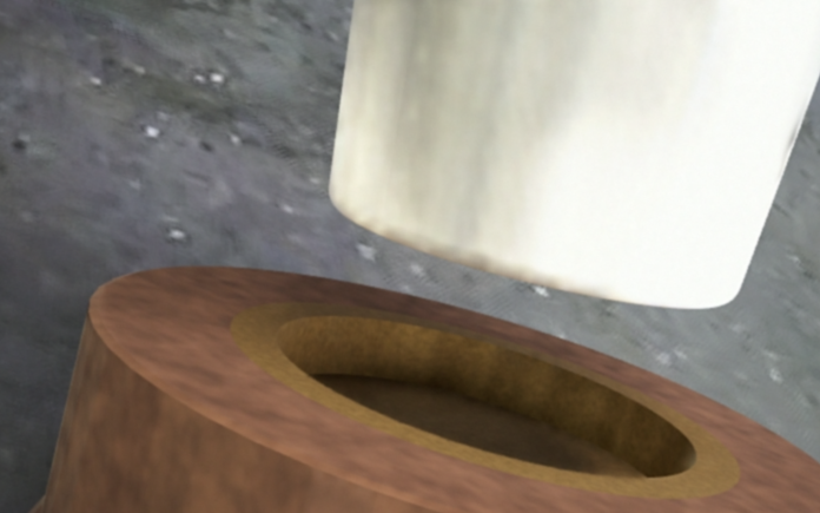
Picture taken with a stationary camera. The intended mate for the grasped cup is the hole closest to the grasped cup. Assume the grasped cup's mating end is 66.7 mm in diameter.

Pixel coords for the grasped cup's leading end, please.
x=530, y=251

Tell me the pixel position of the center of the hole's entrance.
x=488, y=389

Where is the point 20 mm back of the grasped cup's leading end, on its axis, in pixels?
x=561, y=125

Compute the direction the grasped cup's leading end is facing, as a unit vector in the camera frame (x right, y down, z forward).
[-0.23, 0.94, 0.23]

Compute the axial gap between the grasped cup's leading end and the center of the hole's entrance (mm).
23.2

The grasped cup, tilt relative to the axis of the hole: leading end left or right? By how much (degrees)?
3 degrees right

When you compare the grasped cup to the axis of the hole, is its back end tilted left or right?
Left

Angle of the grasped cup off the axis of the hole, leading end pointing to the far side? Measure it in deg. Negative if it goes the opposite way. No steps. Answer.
0
